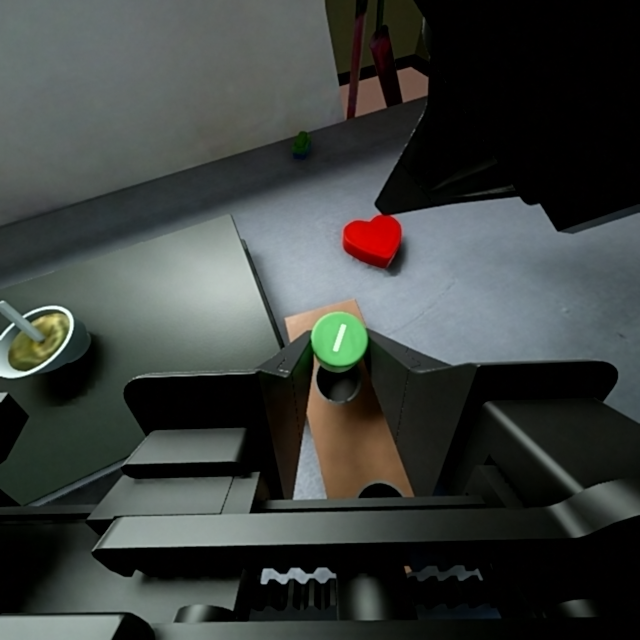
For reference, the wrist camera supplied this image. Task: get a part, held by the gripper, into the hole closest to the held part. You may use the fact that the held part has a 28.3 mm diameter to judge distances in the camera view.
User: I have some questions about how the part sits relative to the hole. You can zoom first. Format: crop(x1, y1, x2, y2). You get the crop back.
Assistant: crop(230, 290, 400, 460)
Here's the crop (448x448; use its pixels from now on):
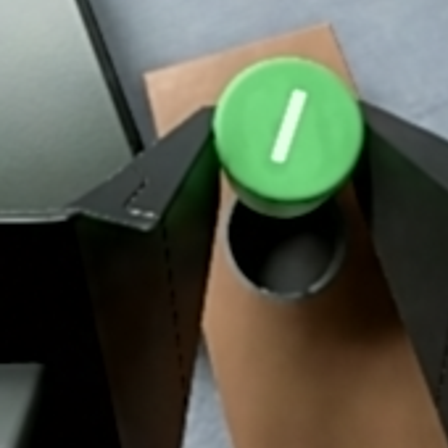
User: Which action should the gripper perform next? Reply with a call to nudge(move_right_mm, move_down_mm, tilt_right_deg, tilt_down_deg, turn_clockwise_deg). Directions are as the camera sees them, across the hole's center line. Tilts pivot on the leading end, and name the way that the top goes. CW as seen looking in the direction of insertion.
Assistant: nudge(1.1, 16.5, 0, -1, 0)
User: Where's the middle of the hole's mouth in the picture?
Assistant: x=286, y=232
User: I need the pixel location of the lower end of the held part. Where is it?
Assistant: x=281, y=157
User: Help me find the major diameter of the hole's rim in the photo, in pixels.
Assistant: 125 px
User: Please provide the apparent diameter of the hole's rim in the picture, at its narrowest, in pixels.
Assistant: 118 px
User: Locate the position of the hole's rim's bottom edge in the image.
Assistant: x=288, y=297
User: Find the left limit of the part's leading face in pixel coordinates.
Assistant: x=222, y=157
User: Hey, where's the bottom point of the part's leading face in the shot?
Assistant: x=283, y=218
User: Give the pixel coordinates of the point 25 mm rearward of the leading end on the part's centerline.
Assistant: x=287, y=130
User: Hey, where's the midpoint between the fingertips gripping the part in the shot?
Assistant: x=275, y=126
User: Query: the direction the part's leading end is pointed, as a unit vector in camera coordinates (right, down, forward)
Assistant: [0.03, 0.36, 0.93]
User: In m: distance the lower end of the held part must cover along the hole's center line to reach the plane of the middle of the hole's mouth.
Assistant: Unclear from nearly end-on: probably 0.0020 to 0.0160 m. A side view would settle it.
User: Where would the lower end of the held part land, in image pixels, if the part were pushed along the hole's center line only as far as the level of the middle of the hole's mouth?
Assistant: x=279, y=165
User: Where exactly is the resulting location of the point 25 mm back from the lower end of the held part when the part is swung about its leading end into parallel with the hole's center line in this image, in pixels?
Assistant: x=287, y=128
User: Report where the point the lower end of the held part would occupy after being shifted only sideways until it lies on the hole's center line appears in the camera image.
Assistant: x=288, y=228
